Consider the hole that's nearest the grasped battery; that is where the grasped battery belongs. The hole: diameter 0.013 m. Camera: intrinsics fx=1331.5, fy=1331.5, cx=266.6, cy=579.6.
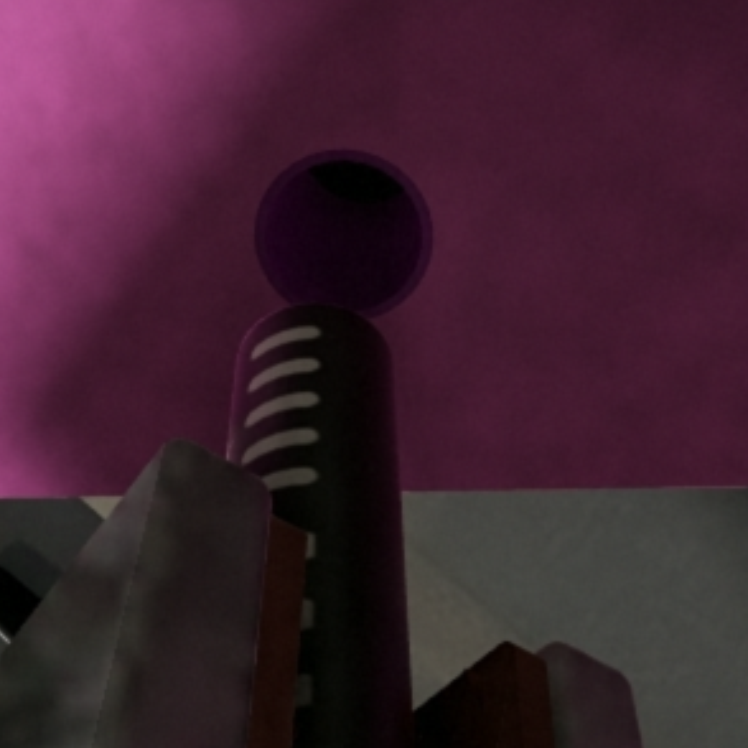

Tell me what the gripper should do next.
Tilt the grasped battery's tail end 6° left and 6° towards the camera, pivoting on its leading end. Shift the grasped battery 2.1 mm away from the camera. Then slide it straight in.
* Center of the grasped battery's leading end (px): [314, 366]
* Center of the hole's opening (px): [343, 239]
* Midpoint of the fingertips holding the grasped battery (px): [312, 674]
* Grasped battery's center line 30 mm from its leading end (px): [306, 710]
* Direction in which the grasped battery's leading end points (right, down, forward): [0.04, -0.67, 0.74]
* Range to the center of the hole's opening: 11.4 cm
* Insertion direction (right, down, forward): [0.13, -0.58, 0.80]

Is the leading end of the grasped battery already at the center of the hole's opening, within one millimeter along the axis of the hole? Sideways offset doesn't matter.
No
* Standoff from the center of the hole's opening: 27.5 mm
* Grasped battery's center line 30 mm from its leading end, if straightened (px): [250, 654]
